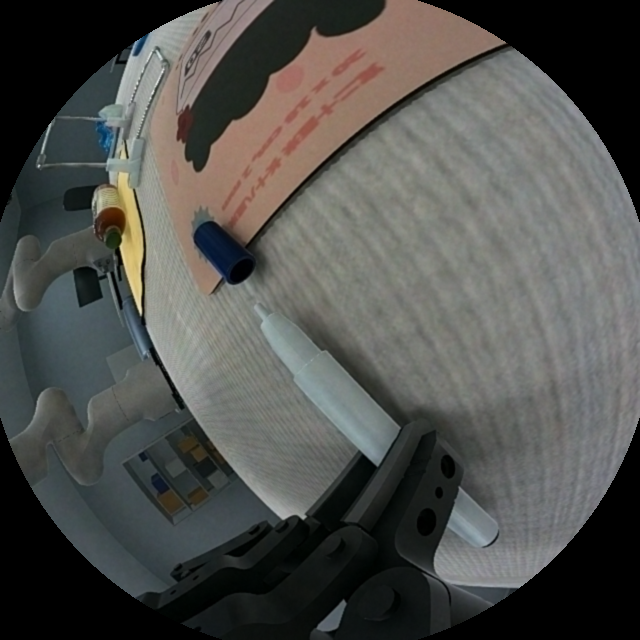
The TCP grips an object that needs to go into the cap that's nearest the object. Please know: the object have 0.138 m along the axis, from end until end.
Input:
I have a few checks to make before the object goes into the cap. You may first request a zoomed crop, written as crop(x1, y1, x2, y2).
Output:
crop(180, 240, 340, 400)
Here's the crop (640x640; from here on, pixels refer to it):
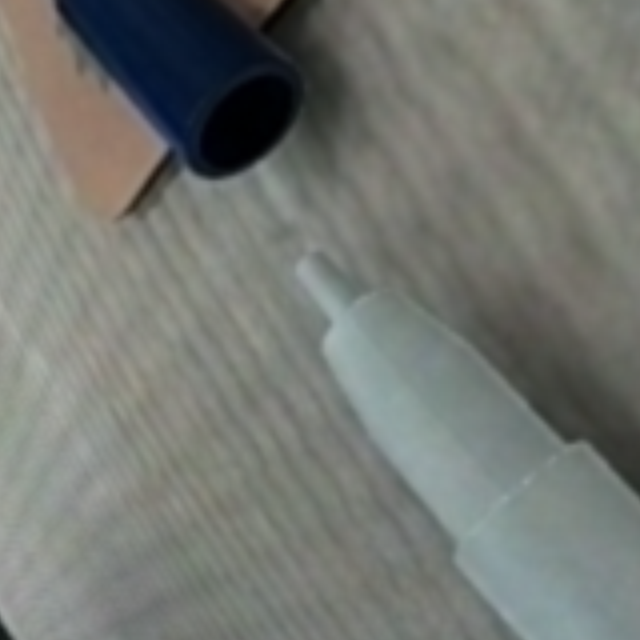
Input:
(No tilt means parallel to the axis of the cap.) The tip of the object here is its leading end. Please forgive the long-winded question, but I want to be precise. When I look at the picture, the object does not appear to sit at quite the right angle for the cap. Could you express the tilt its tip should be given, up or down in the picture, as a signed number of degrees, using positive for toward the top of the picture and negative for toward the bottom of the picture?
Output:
-3°
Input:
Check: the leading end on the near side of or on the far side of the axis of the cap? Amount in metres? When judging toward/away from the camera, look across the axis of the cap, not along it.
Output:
Near side, 0.0065 m
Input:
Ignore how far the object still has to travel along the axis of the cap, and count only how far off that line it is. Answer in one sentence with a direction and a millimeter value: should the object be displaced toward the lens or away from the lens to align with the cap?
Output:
It should be displaced 6.5 mm away from the lens.
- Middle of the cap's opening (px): (247, 122)
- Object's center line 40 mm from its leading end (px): (638, 630)
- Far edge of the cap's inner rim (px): (268, 145)
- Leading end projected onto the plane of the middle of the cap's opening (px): (184, 129)
